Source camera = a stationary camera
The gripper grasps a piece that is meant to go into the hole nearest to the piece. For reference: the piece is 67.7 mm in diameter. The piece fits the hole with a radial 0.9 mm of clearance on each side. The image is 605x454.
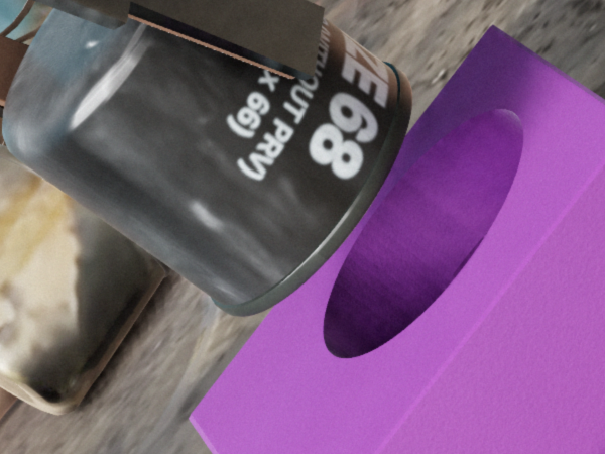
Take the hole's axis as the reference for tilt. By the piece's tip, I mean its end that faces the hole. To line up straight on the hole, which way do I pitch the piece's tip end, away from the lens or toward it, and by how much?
Toward the lens, 2°
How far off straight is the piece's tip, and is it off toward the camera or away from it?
2°, away from the camera
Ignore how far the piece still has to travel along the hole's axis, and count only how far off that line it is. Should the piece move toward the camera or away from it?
away
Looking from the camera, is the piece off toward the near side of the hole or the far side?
Near side
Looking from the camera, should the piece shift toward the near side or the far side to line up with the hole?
Far side
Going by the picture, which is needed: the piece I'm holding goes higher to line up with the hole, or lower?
higher
